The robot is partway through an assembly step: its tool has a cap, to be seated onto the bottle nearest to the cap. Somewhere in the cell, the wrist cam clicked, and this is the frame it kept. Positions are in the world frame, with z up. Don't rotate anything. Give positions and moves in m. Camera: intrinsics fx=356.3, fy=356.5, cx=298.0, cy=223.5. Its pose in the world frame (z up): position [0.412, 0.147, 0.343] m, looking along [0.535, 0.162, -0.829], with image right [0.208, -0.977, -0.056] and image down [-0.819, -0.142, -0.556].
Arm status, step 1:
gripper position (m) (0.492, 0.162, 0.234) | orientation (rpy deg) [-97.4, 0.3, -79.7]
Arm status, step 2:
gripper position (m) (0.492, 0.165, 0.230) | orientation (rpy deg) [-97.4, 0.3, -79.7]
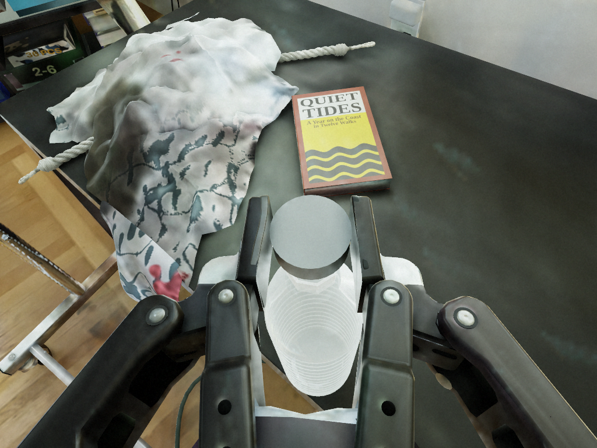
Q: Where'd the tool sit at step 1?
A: (0.492, 0.162, 0.234)
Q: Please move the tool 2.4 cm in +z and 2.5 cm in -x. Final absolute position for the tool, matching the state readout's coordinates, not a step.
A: (0.467, 0.165, 0.254)
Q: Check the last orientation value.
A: [-97.4, 0.3, -79.7]
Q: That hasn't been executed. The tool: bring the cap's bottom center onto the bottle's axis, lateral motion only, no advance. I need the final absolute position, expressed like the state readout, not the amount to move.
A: (0.497, 0.166, 0.230)
